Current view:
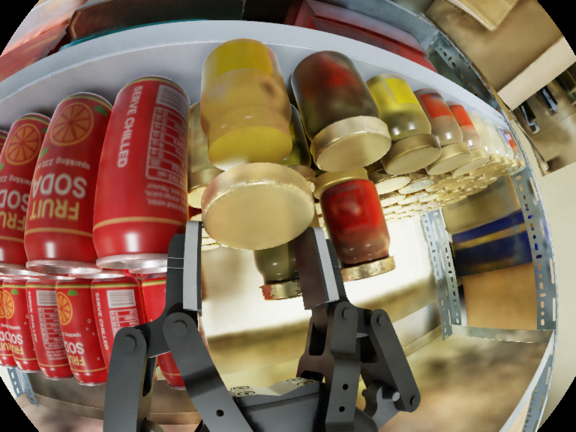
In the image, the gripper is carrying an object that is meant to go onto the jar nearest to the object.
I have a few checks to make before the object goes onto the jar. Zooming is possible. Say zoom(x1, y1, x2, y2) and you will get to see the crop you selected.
zoom(160, 70, 330, 240)
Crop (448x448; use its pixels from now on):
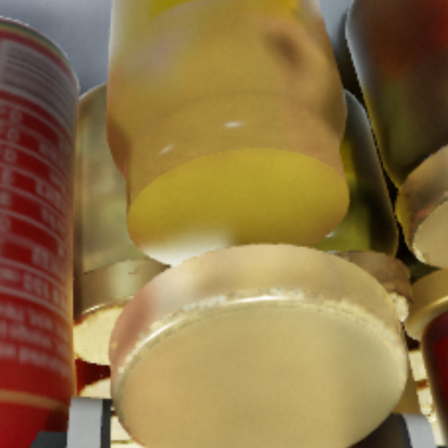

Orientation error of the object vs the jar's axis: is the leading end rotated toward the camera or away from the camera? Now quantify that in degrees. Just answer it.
Away, 21.4°

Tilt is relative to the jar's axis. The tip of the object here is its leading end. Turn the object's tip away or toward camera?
toward

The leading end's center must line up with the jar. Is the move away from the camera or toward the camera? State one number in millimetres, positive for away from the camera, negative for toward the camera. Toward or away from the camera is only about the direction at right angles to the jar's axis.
0

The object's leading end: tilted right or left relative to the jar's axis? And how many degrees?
Right, 1.4°

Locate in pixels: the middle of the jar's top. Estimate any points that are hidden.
[239, 218]

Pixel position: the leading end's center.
[256, 355]

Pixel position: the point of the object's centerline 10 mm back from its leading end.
[261, 401]

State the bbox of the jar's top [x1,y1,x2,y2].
[125, 148, 348, 270]

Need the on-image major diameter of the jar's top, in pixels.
224 px

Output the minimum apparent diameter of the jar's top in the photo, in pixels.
117 px

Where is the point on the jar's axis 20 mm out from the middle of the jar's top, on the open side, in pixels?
[253, 313]

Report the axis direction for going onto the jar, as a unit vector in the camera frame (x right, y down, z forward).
[-0.19, -0.95, 0.24]

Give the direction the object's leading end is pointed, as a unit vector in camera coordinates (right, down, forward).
[-0.18, -0.80, 0.58]

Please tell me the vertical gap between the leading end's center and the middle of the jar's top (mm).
28 mm

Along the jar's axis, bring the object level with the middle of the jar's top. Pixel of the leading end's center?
[236, 218]

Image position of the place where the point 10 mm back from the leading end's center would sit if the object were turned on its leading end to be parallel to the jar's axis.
[264, 410]
